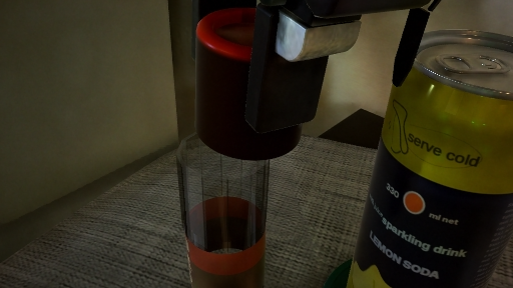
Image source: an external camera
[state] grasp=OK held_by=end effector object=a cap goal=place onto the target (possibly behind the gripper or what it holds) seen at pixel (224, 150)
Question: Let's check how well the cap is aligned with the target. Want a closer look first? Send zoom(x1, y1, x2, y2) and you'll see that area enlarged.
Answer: zoom(150, 20, 390, 260)
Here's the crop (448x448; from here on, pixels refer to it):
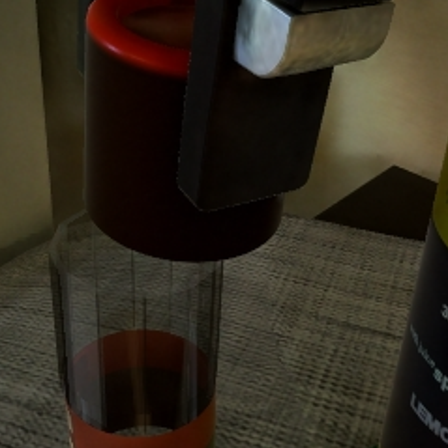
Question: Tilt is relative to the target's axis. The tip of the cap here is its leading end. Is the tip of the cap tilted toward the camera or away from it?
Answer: away
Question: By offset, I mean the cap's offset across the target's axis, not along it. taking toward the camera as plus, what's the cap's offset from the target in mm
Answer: -9.2 mm
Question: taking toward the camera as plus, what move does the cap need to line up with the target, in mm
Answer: +9.2 mm
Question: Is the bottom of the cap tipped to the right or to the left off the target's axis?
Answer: Left
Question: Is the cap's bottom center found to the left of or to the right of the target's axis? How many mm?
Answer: Right, 8.6 mm
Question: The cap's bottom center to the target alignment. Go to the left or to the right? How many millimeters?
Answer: Left, 8.6 mm
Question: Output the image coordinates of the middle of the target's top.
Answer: [138, 244]
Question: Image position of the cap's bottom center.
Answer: [183, 200]
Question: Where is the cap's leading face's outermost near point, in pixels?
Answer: [185, 264]
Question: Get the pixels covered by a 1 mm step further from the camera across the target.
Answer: 3.1
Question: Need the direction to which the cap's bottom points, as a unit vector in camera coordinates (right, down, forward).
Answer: [-0.11, 0.79, 0.60]
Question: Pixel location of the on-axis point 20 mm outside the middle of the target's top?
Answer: [137, 150]
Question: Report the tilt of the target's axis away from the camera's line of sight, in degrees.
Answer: 54.9°
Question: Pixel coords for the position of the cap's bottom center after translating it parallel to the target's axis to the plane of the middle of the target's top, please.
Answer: [183, 217]
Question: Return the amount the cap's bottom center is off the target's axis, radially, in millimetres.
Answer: 12.7 mm
